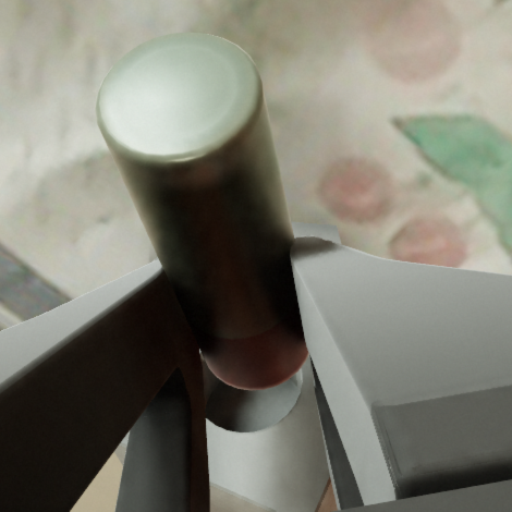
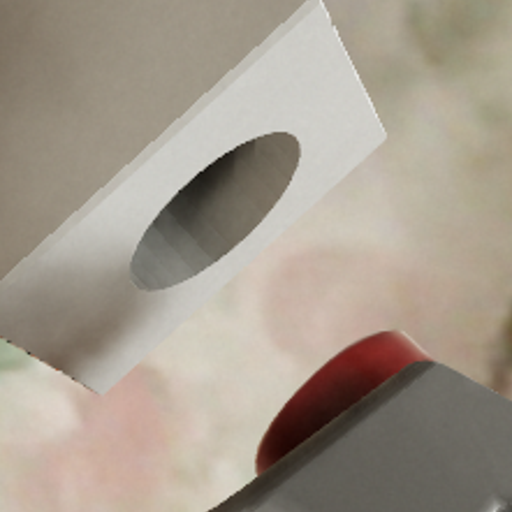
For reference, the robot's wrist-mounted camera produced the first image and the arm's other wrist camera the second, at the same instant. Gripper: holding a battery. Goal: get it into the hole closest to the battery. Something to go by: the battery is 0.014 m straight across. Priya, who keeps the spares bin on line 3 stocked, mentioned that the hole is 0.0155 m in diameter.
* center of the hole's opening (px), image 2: (216, 213)
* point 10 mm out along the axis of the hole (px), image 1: (240, 348)

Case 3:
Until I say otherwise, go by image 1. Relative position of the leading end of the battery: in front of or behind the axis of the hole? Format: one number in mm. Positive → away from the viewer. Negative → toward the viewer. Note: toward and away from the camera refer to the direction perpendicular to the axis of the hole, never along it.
-2

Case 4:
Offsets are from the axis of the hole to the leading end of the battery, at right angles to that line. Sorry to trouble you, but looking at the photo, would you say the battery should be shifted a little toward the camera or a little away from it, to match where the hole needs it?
away
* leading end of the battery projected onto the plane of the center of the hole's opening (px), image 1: (267, 385)
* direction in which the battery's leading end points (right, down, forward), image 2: [-0.66, -0.66, 0.36]
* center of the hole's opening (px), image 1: (246, 378)
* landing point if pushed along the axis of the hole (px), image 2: (184, 243)
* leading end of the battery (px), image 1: (259, 343)
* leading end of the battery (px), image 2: (313, 387)

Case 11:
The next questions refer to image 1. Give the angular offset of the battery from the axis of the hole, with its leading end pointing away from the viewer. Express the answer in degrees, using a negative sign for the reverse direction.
-0.9

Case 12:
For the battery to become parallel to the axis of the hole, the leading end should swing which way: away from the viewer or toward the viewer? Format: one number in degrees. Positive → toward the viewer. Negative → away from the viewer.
-0.9

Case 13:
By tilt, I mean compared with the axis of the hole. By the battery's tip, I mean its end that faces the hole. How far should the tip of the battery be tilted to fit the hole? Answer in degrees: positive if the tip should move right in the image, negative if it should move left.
-3.3°
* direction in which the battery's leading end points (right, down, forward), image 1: [0.09, 0.54, 0.83]
